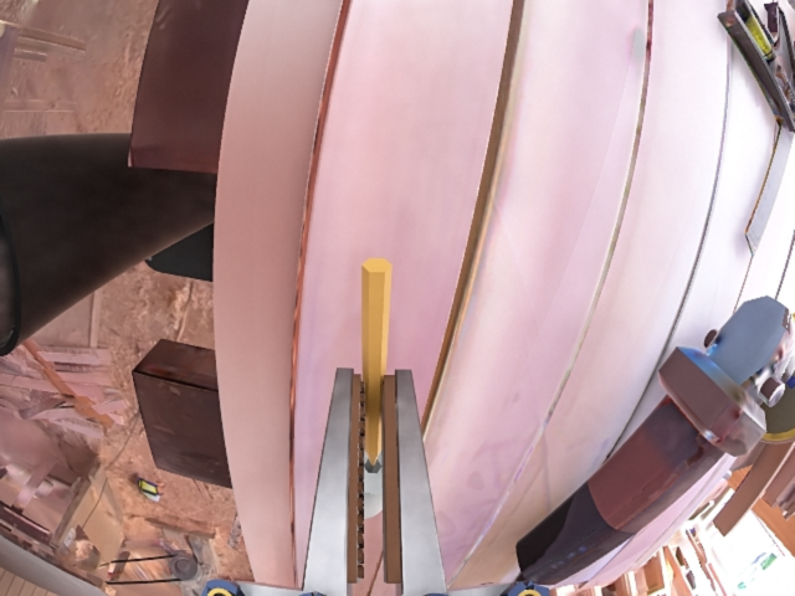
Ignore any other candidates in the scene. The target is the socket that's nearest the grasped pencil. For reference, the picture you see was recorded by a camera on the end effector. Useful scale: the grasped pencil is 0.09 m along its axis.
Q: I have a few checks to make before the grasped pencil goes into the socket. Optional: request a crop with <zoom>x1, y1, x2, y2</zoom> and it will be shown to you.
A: <zoom>310, 390, 440, 520</zoom>
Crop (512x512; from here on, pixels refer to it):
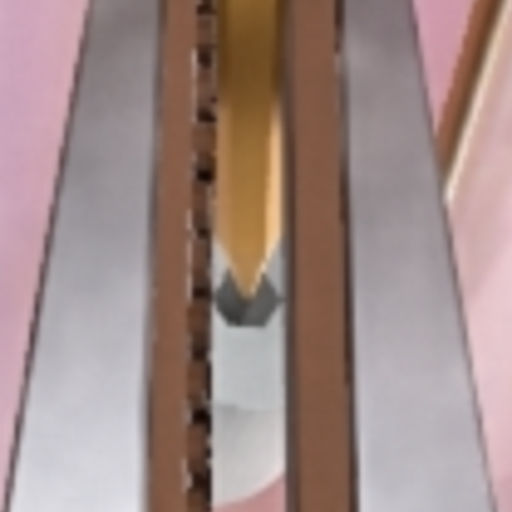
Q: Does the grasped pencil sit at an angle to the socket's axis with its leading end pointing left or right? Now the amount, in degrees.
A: Right, 9°
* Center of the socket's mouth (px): (245, 298)
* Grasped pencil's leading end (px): (246, 295)
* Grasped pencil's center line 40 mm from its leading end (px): (249, 66)
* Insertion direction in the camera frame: [-0.22, 0.78, 0.59]
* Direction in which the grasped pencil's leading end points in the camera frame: [-0.06, 0.80, 0.60]
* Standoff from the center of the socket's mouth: 0.0 cm
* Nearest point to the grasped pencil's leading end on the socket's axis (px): (245, 296)
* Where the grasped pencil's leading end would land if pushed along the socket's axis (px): (245, 297)
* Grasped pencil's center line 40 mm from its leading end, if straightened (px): (332, 74)
